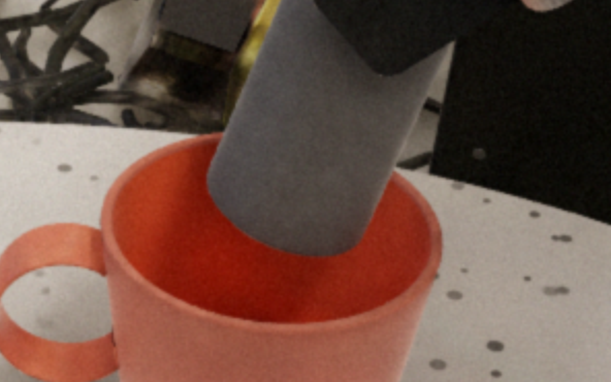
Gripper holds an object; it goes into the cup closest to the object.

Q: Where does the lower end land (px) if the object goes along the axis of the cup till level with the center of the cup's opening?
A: [279, 232]
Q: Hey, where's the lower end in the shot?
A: [281, 212]
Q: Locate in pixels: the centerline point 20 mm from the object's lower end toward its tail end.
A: [324, 115]
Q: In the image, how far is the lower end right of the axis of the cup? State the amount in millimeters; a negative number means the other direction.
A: 1
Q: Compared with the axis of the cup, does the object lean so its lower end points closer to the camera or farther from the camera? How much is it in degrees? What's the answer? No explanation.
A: 2° closer
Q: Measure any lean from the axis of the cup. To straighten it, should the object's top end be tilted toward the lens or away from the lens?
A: Toward the lens, 2 degrees.
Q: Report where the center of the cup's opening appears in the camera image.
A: [271, 225]
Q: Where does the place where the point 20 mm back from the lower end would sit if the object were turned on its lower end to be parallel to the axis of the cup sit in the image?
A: [292, 111]
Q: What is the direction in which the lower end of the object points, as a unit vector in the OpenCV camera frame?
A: [-0.33, 0.81, 0.48]
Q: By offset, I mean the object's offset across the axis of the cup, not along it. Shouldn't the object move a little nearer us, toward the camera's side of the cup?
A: No
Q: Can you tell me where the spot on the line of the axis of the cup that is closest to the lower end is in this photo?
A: [274, 204]
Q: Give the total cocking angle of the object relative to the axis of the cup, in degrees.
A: 15
